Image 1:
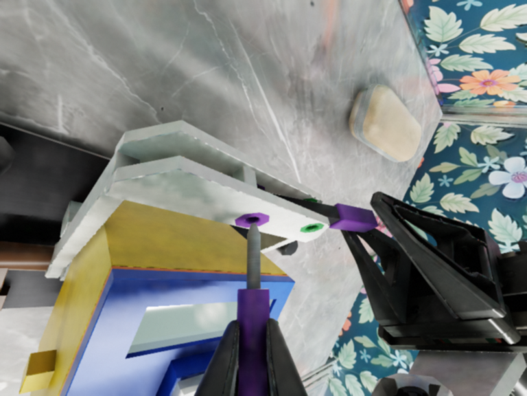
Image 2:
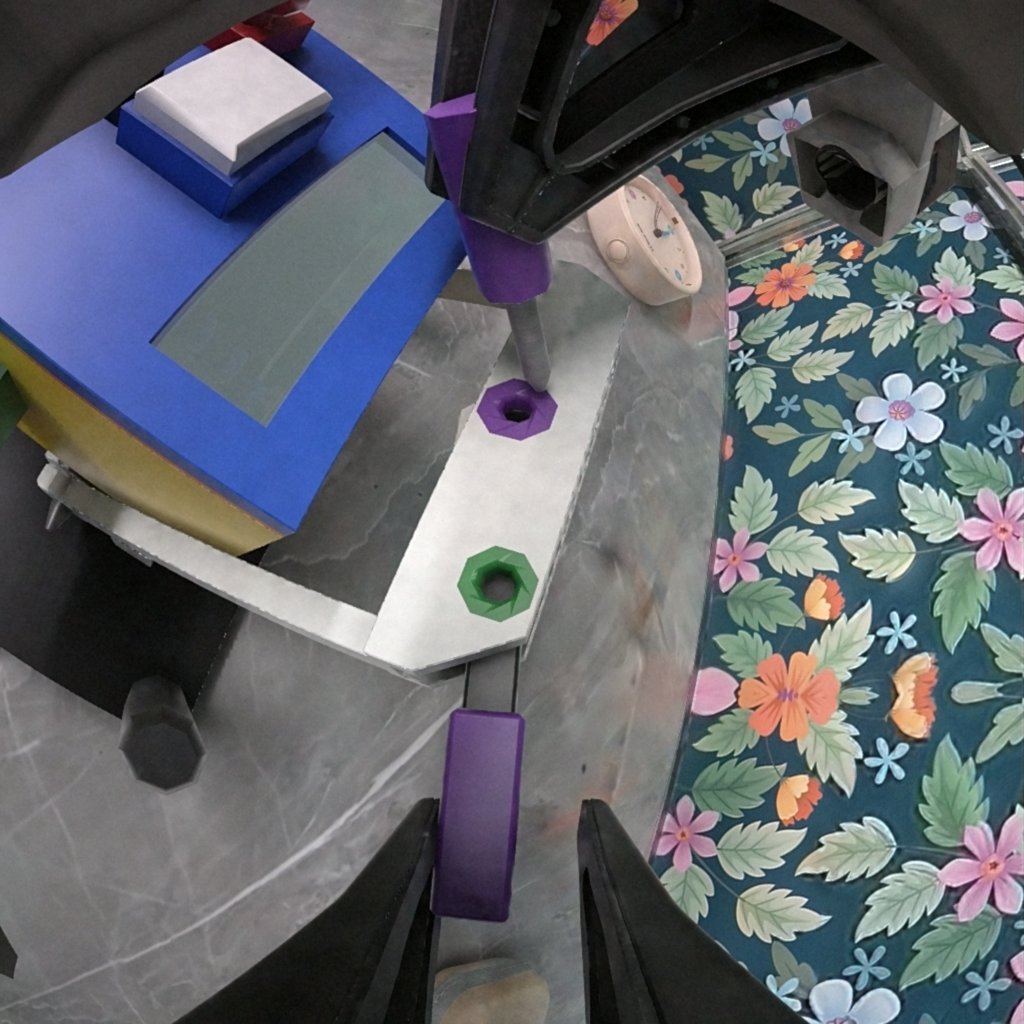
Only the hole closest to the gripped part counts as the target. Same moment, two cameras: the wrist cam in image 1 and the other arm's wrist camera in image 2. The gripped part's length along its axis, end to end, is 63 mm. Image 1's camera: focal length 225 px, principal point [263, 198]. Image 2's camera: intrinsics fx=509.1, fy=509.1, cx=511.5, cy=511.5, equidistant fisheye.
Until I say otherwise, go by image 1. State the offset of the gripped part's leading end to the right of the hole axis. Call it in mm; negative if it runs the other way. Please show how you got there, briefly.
Leading end at [253, 223], hole at [252, 220]
Gap along the axis ≈ 4.1 mm
Pushed straight in, it lands at [252, 215]
Its miss has a component of 1.0 px to the right
Scale that way ≈ 2.06 px/mm
Offset = 1.0 / 2.06 = 0.5 mm
Answer: 0.5
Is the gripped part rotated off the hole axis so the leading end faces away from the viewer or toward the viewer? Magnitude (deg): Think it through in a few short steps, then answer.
If it were straight, the gripped part would be seen about 67° from end-on
It's seen about 76° from end-on
Its rear end leans 76 - 67 = 9° away from the viewer, so its leading end points toward the viewer
Answer: 9° toward
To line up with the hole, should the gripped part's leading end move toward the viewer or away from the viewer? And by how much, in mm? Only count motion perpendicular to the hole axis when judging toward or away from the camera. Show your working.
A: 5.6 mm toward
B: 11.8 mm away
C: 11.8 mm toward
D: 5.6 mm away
Image 1: leading end at [253, 223], hole at [252, 220]
Image 2: leading end at [540, 388], hole at [517, 407]
Let g be the gap along the axis, d the offset away from image 1's camera, and s the offset to the right in image 1
s ≈ 0.5 mm
In image 1 it looks 1.5 mm out along the axis: 0.92 g + 0.4 d = 1.5
In image 2 it looks 5.2 mm across the axis (right is positive): -0.88 d + 0.47 s = 5.2
Solving: g = 4.1 mm, d = -5.6 mm
Answer: D
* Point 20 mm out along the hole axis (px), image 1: [257, 260]
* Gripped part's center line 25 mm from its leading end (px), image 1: [253, 280]
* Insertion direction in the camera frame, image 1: [-0.14, -0.87, 0.48]
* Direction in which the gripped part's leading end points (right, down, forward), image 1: [-0.01, -0.93, 0.36]
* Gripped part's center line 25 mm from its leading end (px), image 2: [519, 297]
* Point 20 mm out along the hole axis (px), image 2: [516, 342]
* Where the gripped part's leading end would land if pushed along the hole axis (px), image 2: [540, 400]
